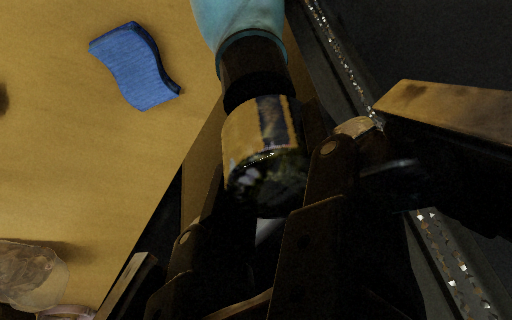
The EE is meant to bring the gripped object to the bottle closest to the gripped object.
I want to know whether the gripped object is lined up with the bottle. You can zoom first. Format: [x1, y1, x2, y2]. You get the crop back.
[160, 50, 390, 280]
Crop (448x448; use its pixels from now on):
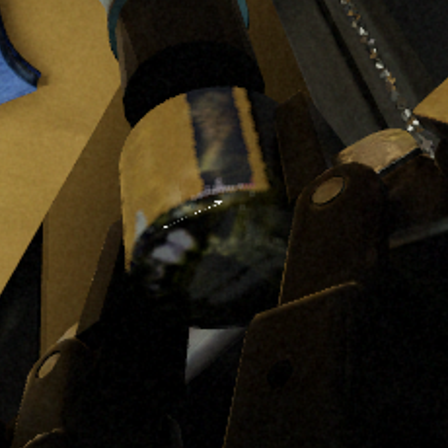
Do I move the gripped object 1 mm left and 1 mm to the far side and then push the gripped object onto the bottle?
Not yet. Swing the gripped object's back end 4° to the far side, pivoting on its leading end. Then make that move, and slide it straight on.
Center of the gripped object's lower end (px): [211, 162]
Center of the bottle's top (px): [194, 101]
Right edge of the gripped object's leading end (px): [302, 142]
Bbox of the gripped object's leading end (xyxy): [120, 85, 302, 224]
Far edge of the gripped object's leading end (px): [224, 221]
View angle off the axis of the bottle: 41°
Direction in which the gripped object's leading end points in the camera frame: [-0.12, -0.73, 0.67]
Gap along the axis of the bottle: 21 mm
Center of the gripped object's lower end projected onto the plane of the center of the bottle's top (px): [197, 98]
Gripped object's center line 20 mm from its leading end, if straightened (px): [228, 237]
